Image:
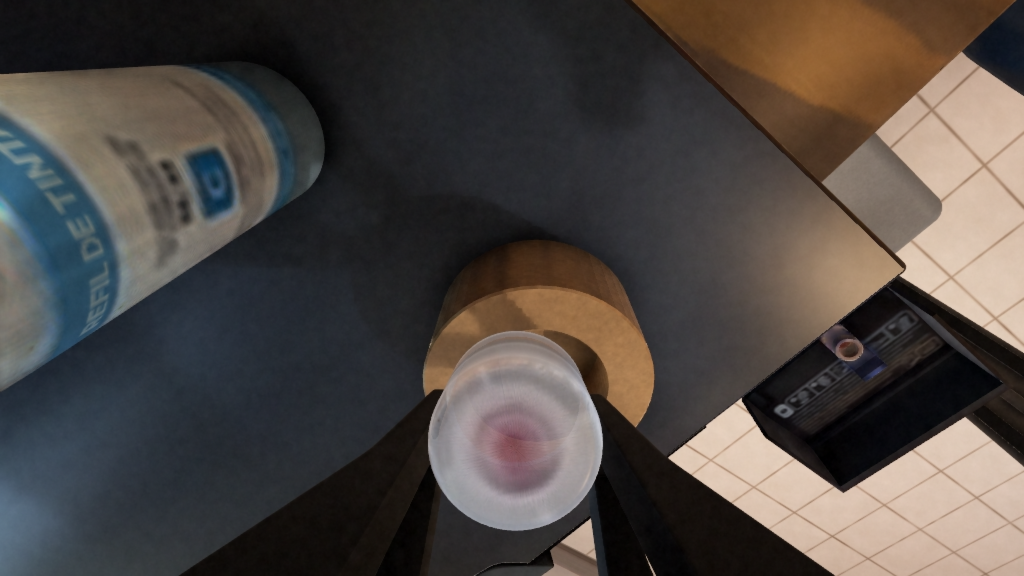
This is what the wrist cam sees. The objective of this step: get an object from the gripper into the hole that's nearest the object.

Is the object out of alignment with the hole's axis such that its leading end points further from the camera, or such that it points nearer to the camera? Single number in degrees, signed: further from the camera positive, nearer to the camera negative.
25.7
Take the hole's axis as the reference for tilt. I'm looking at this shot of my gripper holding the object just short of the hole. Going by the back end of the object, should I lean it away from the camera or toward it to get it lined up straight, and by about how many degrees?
Away from the camera, 25.7°
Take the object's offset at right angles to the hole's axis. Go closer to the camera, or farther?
Farther.
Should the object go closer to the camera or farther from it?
Farther
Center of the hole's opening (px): (537, 389)
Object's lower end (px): (516, 399)
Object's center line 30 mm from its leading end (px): (515, 440)
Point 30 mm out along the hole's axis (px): (540, 476)
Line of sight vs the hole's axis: 39.3°
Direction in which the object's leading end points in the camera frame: [0.02, -0.03, 1.00]
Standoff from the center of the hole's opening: 10 mm
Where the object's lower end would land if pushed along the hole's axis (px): (517, 375)
